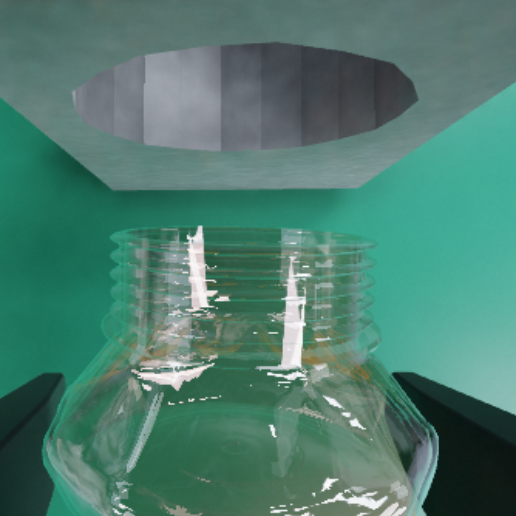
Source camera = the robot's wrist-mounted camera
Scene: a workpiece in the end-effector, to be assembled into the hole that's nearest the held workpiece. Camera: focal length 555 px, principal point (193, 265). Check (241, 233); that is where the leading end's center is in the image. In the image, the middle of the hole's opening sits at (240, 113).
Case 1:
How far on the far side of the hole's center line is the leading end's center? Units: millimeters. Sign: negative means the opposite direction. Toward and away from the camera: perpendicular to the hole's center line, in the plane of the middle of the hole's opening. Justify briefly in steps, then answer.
Leading end at (241, 233), hole at (240, 113)
Gap along the axis ≈ 20.5 mm
Pushed straight in, it lands at (241, 113)
Its miss has a component of 0.1 px further from the camera
Scale that way ≈ 1.76 px/mm
Offset = 0.1 / 1.76 = 0.1 mm
Answer: 0.1
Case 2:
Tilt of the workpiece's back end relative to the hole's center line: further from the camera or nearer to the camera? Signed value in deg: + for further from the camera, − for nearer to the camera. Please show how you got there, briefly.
If it were straight, the workpiece would be seen about 85° from end-on
It's seen about 94° from end-on
Its back end leans 94 - 85 = 9° further from the camera, so its leading end points nearer to the camera
Answer: 9
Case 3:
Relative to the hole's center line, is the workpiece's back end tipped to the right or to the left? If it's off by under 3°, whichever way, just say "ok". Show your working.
Leading end at (241, 233)
30 mm back along its center line: (236, 403)
If it were straight, that would be at (242, 412)
The difference has a component of 5.4 px to the left
At about 5.85 px/mm, that's 5.4 / 5.85 = 0.9 mm
Its back end leans asin(0.9 / 30) = 2° that way, so its leading end points to the right
Answer: ok
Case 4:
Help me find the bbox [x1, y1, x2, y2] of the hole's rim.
[72, 42, 415, 151]
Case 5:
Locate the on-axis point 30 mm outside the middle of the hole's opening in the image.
(240, 290)
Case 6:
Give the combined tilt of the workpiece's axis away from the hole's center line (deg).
9
